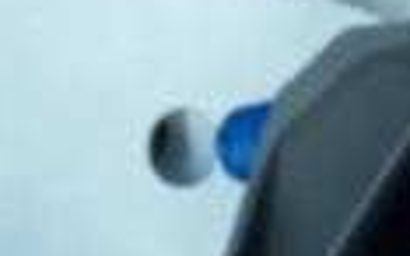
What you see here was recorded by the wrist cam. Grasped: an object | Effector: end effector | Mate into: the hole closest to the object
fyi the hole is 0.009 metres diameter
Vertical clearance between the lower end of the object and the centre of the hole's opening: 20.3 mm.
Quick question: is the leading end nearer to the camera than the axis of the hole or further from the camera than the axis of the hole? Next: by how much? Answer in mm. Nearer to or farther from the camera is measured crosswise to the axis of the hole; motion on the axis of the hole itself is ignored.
3.4 mm nearer
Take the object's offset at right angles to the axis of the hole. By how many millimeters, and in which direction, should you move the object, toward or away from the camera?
3.4 mm away from the camera
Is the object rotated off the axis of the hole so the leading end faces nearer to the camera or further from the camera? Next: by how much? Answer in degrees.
3.7° nearer
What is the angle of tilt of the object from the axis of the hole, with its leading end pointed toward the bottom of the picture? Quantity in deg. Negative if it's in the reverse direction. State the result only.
11.5
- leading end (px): (245, 144)
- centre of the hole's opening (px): (185, 147)
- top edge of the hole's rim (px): (192, 108)
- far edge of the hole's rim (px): (220, 153)
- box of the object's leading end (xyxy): [213, 107, 276, 182]
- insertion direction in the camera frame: [-0.50, -0.04, 0.86]
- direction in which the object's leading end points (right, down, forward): [-0.58, 0.14, 0.80]
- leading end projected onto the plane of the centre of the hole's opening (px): (161, 130)
